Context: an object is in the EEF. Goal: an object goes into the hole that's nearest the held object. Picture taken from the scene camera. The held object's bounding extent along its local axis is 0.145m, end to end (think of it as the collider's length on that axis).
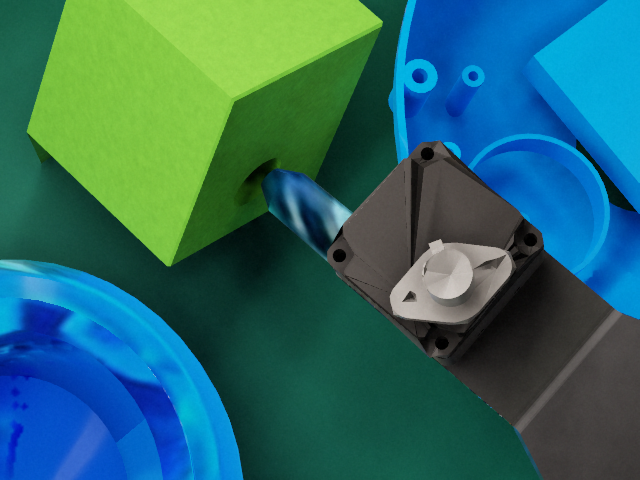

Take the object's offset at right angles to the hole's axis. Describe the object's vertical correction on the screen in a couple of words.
Move it down
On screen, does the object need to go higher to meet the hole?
No
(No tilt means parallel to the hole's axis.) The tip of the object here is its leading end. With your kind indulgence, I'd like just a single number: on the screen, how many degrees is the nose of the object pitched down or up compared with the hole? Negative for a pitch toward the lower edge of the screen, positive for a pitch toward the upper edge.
-2°
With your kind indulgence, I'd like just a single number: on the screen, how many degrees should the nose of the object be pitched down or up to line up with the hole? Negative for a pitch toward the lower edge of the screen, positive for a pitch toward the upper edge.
+2°
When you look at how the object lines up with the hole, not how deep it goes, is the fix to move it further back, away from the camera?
Yes
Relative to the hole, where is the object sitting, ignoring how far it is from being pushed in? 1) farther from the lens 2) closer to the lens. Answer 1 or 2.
2
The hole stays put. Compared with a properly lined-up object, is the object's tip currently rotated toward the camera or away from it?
The tip is rotated 6° away from the camera.
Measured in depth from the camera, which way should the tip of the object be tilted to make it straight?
Toward the camera
